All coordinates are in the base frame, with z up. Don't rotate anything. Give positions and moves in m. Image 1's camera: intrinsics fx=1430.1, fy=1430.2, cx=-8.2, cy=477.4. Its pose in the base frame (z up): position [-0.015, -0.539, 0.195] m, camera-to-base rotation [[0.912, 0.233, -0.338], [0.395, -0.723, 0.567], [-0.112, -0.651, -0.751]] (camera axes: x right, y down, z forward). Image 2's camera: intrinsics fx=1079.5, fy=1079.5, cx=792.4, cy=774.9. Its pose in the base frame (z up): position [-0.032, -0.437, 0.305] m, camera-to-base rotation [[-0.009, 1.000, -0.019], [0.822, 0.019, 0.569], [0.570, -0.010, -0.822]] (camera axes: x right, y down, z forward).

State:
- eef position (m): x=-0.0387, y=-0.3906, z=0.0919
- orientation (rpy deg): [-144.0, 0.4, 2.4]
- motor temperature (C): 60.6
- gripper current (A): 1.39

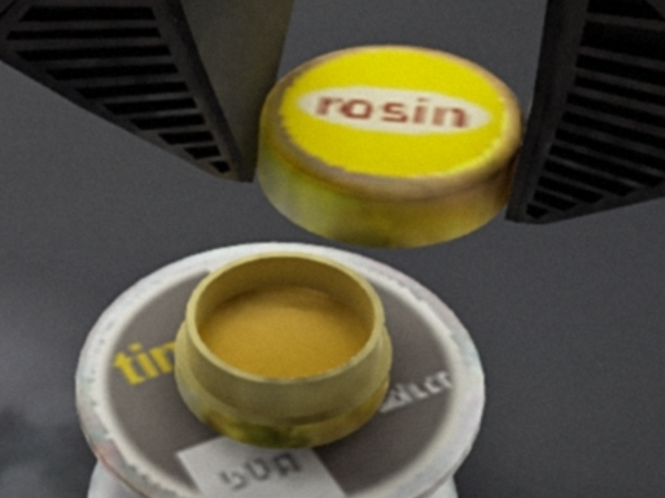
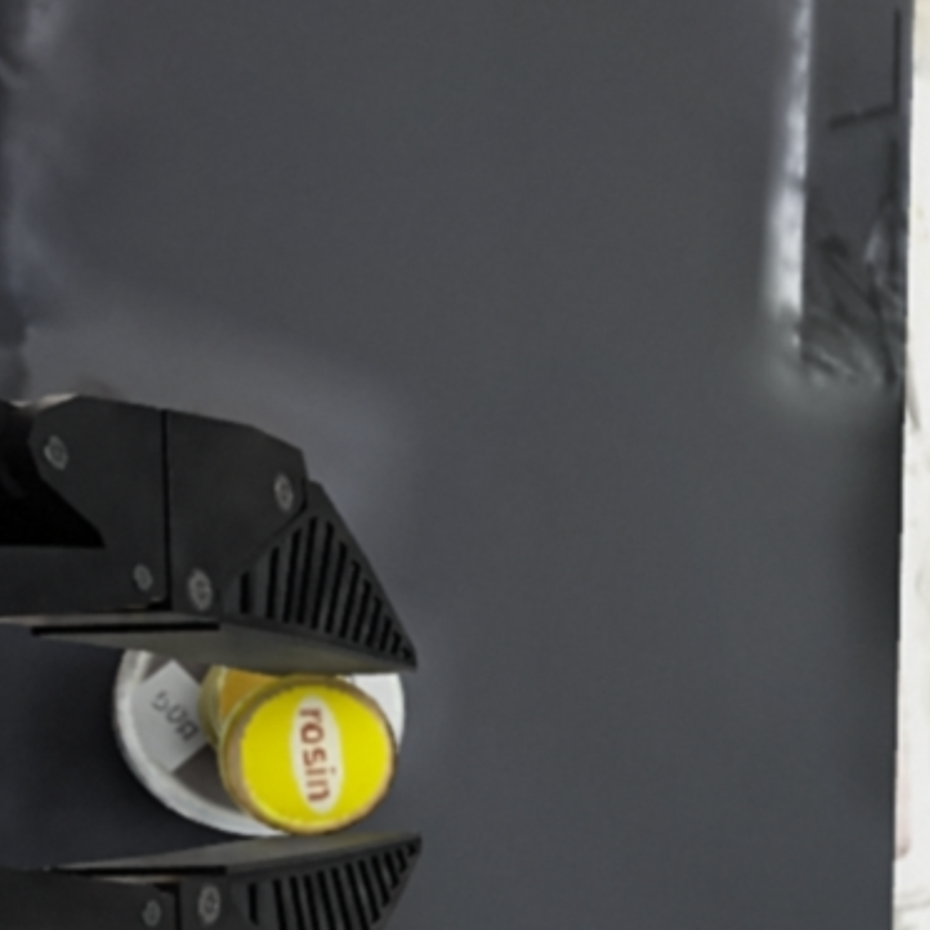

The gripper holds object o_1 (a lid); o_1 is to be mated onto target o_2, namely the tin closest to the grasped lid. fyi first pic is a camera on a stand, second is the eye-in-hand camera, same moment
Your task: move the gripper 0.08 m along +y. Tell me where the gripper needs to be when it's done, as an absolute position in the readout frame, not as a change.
x=-0.0387, y=-0.3106, z=0.0919
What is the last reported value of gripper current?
1.39 A
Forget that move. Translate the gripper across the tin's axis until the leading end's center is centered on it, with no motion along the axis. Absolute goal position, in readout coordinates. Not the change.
x=-0.0500, y=-0.3900, z=0.0919
